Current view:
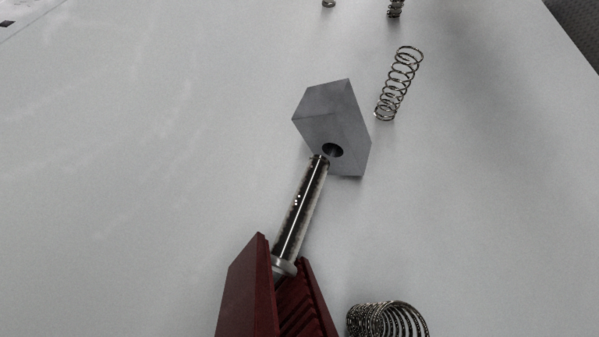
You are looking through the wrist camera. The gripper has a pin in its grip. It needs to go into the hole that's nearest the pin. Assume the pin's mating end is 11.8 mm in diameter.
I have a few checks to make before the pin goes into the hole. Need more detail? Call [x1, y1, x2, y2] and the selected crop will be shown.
[270, 100, 390, 220]
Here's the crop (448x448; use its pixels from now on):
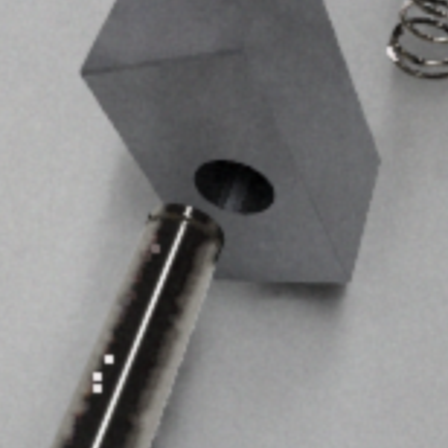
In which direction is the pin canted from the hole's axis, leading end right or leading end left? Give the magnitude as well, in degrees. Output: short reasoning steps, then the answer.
Leading end at [186, 228]
30 mm back along its center line: [116, 405]
If it were straight, that would be at [119, 407]
The difference has a component of 2.8 px left
At about 7.65 px/mm, that's 2.8 / 7.65 = 0.4 mm
Its back end leans asin(0.4 / 30) = 1° that way, so its leading end points right
Answer: right, 1 degree
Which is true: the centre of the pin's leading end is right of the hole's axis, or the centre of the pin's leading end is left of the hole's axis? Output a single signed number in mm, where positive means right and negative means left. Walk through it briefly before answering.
Leading end at [186, 228], hole at [233, 188]
Gap along the axis ≈ 7.5 mm
Pushed straight in, it lands at [201, 189]
Its miss has a component of 29.9 px left
Scale that way ≈ 6.66 px/mm
Offset = 29.9 / 6.66 = 4.5 mm
Answer: -4.5
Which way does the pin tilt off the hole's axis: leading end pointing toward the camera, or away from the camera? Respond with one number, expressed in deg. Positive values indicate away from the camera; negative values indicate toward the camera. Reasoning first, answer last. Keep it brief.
If it were straight, the pin would be seen about 57° from end-on
It's seen about 56° from end-on
Its back end leans 57 - 56 = 1° toward the camera, so its leading end points away from the camera
Answer: 1
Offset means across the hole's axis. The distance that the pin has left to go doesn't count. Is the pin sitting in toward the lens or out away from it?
out
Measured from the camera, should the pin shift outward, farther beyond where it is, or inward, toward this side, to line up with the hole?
Inward
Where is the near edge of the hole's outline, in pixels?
[243, 163]
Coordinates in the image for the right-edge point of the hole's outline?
[273, 202]
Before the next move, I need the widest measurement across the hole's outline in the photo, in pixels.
84 px
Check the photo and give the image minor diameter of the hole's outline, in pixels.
50 px
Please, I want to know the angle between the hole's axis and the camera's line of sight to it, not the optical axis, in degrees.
54 degrees
